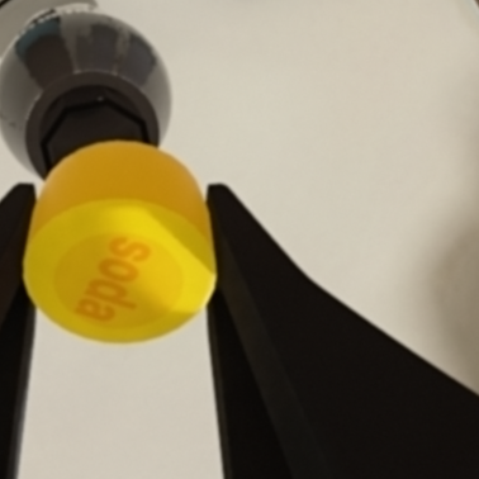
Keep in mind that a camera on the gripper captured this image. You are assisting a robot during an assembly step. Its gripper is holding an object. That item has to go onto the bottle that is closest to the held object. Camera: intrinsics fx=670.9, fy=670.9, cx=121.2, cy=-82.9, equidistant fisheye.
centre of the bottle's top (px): (97,153)
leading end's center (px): (121,213)
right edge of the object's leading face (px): (203,196)
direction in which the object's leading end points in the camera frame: [0.01, -0.13, 0.99]
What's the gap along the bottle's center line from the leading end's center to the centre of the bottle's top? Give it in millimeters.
Can't tell exactly when looking along the axis: roughly 18 to 33 mm. A side view would help.
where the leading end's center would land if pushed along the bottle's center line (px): (108,174)
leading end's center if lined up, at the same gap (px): (107,189)
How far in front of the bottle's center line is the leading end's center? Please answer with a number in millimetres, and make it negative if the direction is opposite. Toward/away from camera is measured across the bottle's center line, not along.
-4.9
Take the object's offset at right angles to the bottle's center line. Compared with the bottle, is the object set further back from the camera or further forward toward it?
Further back
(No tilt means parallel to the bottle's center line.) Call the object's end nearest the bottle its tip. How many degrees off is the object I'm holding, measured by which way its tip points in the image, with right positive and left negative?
9.8°
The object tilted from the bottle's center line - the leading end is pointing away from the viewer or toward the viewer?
toward
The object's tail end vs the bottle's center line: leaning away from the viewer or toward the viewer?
away
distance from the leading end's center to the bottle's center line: 5.0 mm
